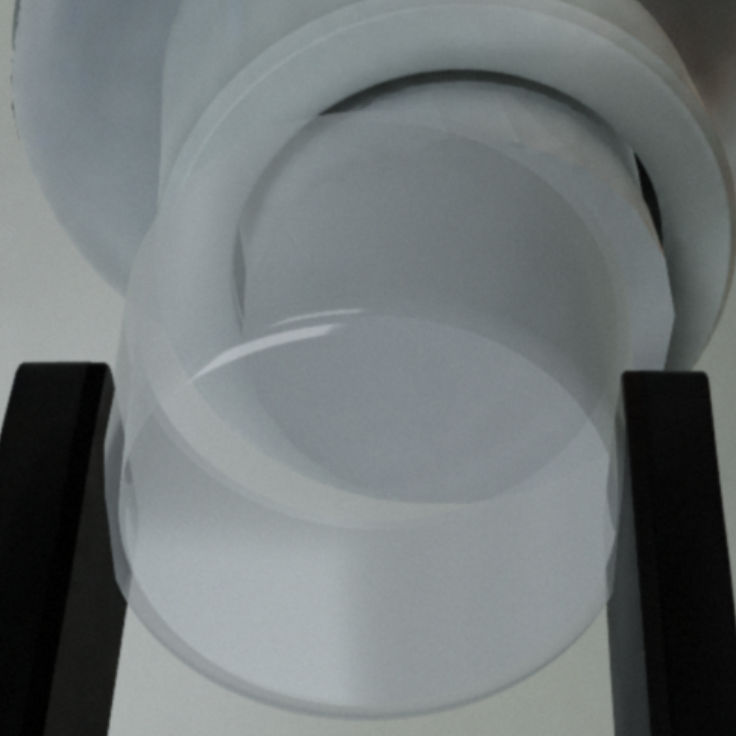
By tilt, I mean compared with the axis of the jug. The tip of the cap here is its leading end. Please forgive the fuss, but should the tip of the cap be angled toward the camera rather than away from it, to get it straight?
No
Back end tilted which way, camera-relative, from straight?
Away from the camera.
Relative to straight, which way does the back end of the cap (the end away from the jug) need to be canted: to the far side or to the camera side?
Camera side
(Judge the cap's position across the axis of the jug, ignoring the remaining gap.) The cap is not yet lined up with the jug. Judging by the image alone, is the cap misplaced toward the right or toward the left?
Toward the left
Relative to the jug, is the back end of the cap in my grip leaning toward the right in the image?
No
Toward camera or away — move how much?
3.0 mm away from the camera.
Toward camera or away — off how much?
3.0 mm toward the camera.
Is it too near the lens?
Yes
